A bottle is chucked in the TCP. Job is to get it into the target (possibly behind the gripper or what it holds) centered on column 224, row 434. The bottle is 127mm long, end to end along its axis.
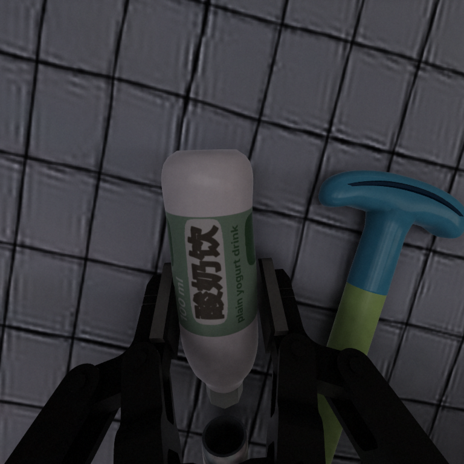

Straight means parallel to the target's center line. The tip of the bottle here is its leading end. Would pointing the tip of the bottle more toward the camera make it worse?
No
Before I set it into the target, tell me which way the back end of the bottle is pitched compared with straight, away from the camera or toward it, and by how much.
Toward the camera by 12°
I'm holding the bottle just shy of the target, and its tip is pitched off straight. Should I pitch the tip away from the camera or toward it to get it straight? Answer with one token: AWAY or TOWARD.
TOWARD
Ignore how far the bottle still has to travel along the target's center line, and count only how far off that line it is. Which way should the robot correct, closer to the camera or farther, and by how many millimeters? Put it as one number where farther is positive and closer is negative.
-4.3 mm
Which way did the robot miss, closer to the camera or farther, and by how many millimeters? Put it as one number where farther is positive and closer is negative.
+4.3 mm
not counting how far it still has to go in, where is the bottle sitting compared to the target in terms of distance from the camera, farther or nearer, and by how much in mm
farther, 4.3 mm
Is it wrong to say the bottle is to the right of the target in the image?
No
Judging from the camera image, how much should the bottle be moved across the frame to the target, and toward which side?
2.2 mm toward the left
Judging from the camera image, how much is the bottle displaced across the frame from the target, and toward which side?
2.2 mm toward the right
